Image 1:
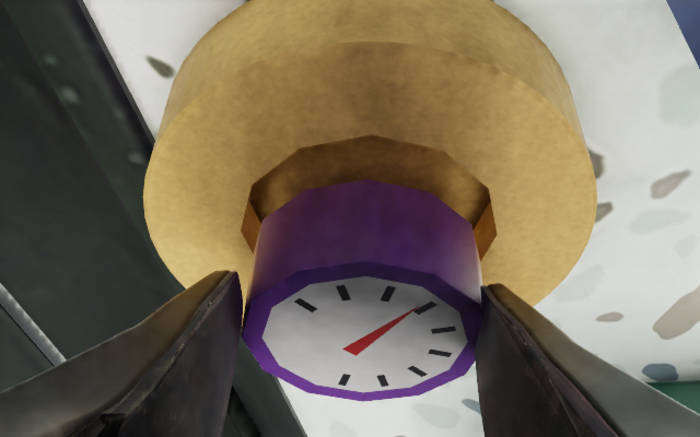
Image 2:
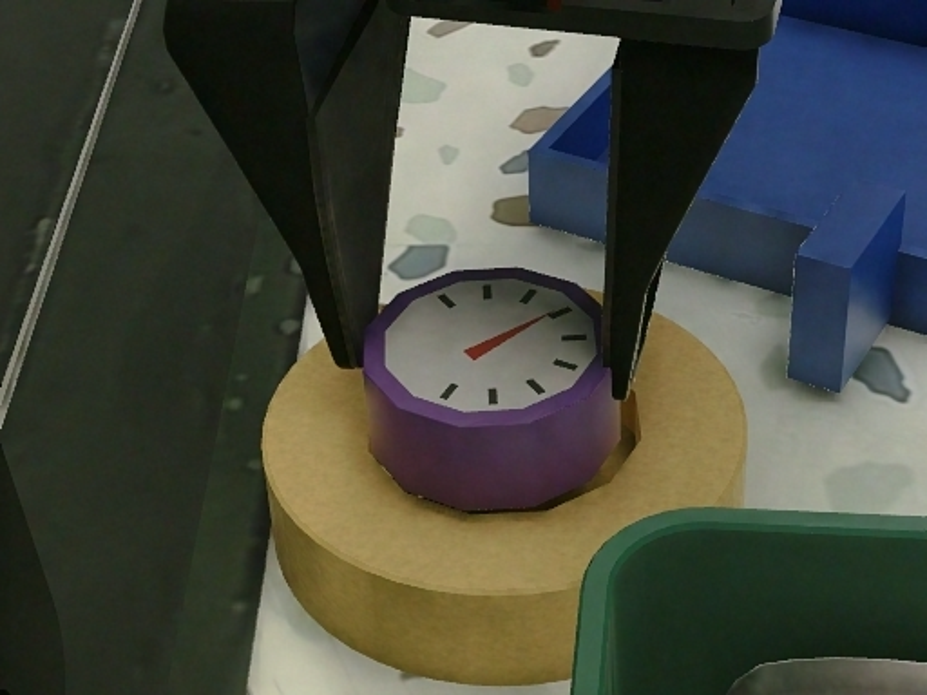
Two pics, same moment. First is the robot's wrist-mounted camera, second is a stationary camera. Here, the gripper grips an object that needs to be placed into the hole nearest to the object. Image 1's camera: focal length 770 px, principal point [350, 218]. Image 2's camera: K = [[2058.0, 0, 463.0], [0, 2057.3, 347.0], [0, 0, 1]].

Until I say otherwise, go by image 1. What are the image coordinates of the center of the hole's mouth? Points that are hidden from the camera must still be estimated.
[368, 232]

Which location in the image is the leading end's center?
[366, 259]

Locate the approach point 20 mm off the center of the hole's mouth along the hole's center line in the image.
[368, 311]

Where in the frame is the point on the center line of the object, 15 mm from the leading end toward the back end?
[364, 318]

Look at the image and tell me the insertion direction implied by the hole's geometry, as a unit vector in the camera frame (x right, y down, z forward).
[0.02, -0.73, 0.69]

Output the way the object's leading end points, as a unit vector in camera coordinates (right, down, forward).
[0.03, -0.74, 0.68]

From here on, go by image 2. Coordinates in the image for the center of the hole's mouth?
[503, 421]

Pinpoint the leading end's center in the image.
[494, 426]

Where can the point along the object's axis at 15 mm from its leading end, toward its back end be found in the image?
[491, 364]

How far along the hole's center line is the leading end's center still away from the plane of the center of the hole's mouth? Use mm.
2.9 mm

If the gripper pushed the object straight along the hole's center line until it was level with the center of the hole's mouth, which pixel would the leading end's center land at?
[495, 438]

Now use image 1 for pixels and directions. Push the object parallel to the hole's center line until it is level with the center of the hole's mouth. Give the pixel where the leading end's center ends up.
[366, 248]

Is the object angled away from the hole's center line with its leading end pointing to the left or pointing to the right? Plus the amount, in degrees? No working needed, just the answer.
0 degrees

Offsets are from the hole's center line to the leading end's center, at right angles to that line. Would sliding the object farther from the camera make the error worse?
Yes

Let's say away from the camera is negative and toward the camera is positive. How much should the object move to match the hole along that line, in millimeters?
+5.1 mm

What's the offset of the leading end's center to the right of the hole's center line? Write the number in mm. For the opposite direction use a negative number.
-0.5

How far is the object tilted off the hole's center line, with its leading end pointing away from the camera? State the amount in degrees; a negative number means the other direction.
-1
